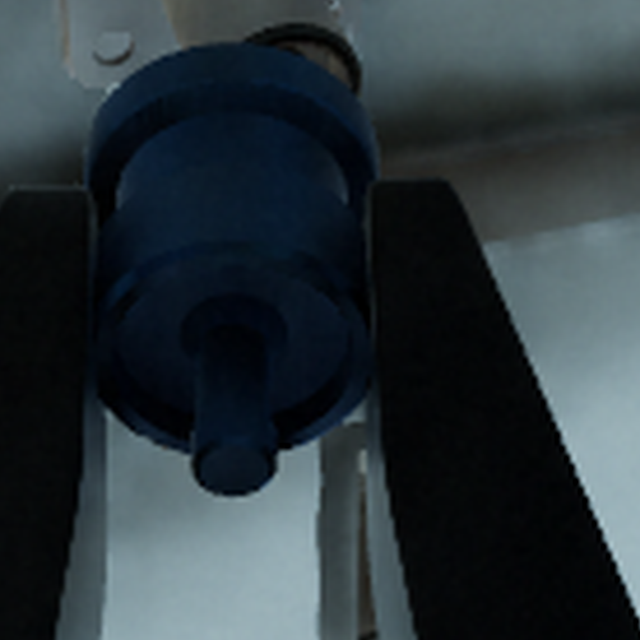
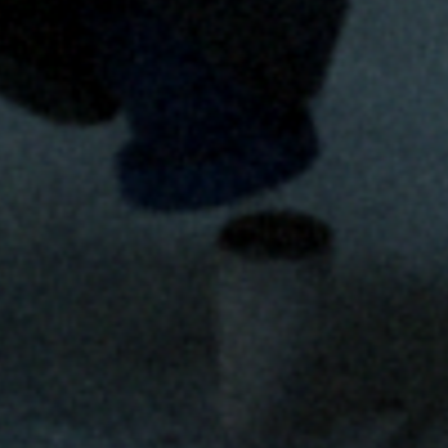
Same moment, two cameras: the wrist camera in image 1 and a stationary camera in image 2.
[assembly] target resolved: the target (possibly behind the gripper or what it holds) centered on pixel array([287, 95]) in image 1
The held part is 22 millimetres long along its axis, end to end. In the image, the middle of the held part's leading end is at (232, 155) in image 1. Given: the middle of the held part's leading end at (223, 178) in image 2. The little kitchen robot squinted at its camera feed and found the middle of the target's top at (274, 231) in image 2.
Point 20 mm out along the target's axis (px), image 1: (402, 347)
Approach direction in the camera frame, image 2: [0.01, 0.90, 0.43]
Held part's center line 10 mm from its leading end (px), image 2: (189, 48)
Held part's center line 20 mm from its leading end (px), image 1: (233, 433)
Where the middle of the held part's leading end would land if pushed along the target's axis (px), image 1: (214, 112)
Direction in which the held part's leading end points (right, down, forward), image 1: [-0.07, -0.58, 0.81]
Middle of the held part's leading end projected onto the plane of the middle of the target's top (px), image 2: (224, 225)

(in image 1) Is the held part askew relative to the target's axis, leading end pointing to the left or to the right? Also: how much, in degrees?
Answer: Right, 13.4 degrees

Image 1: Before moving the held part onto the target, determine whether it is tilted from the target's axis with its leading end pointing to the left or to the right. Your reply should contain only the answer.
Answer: Right

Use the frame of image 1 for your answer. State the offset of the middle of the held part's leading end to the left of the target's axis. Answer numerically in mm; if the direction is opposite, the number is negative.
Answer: 3.8

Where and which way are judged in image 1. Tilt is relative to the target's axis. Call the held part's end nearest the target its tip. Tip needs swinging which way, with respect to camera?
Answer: Toward the camera.

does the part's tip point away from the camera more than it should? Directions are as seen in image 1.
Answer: yes

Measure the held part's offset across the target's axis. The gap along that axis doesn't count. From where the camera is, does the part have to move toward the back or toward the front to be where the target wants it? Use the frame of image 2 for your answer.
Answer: front

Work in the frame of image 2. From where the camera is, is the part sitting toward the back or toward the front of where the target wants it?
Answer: back
